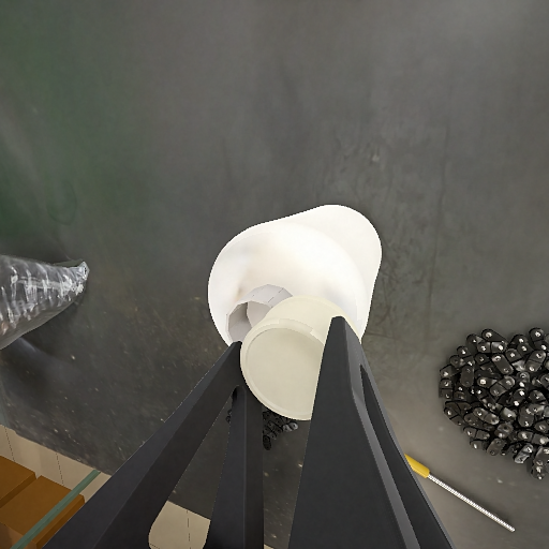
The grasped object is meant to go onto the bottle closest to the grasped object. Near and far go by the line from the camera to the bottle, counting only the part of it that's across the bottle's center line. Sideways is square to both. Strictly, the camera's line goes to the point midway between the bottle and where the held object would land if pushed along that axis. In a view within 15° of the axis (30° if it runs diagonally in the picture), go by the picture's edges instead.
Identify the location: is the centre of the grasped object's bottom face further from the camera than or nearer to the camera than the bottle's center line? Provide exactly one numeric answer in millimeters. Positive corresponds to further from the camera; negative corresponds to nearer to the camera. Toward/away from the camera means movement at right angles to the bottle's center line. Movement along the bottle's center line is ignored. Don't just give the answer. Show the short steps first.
Leading end at x=310, y=341, bottle at x=256, y=331
Gap along the axis ≈ 7.9 mm
Pushed straight on, it lands at x=314, y=333
Its miss has a component of 34.4 px nearer to the camera
Scale that way ≈ 1.93 px/mm
Offset = 34.4 / 1.93 = 17.8 mm
Answer: -17.8

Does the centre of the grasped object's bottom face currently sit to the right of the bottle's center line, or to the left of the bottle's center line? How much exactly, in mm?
Right, 21.0 mm

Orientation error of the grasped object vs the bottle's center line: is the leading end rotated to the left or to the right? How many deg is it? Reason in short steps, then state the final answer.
Leading end at x=310, y=341
20 mm back along its center line: x=292, y=364
If it were straight, that would be at x=296, y=368
The difference has a component of 4.5 px to the left
At about 2.97 px/mm, that's 4.5 / 2.97 = 1.5 mm
Its back end leans asin(1.5 / 20) = 4° that way, so its leading end points to the right
Answer: Right, 4 degrees

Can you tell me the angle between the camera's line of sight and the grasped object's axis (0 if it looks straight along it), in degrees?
30 degrees

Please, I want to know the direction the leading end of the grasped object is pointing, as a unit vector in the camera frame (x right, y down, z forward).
[0.40, -0.21, 0.89]

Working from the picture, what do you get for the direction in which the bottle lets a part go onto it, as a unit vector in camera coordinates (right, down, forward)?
[0.35, -0.26, 0.90]

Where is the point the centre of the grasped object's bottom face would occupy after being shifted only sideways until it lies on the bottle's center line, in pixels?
x=248, y=338
